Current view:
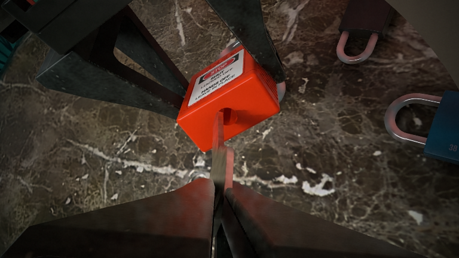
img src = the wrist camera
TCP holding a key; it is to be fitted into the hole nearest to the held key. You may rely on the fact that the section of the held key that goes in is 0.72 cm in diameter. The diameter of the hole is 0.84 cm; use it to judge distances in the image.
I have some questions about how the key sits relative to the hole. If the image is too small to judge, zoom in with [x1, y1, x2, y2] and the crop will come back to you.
[170, 80, 270, 180]
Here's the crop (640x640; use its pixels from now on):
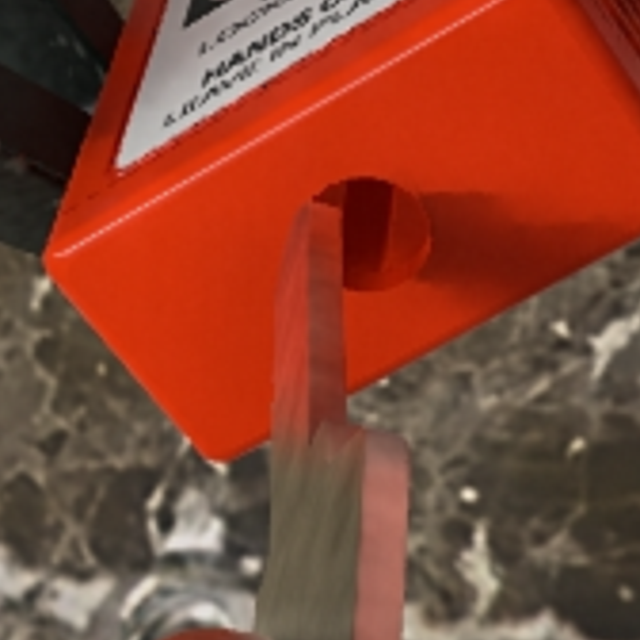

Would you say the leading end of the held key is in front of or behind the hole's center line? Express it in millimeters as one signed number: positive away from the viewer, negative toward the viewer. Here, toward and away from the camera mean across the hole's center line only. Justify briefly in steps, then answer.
Leading end at (307, 231), hole at (365, 235)
Gap along the axis ≈ 3.5 mm
Pushed straight in, it lands at (311, 204)
Its miss has a component of 23.6 px toward the viewer
Scale that way ≈ 13.85 px/mm
Offset = 23.6 / 13.85 = 1.7 mm
Final answer: -1.7

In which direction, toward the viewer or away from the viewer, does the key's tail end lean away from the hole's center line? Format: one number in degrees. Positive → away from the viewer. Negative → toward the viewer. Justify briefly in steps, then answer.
If it were straight, the key would be seen about 30° from end-on
It's seen about 29° from end-on
Its tail end leans 30 - 29 = 1° toward the viewer, so its leading end points away from the viewer
Final answer: -1

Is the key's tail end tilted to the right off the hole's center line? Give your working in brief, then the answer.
Leading end at (307, 231)
30 mm back along its center line: (308, 521)
If it were straight, that would be at (260, 524)
The difference has a component of 47.3 px to the right
At about 19.8 px/mm, that's 47.3 / 19.8 = 2.4 mm
Its tail end leans asin(2.4 / 30) = 5° that way, so its leading end points to the left
Final answer: yes

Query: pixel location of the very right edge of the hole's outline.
(431, 244)

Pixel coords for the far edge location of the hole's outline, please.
(357, 291)

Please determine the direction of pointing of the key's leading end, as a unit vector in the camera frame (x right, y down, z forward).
[-0.03, -0.52, 0.86]

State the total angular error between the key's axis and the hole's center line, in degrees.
5°
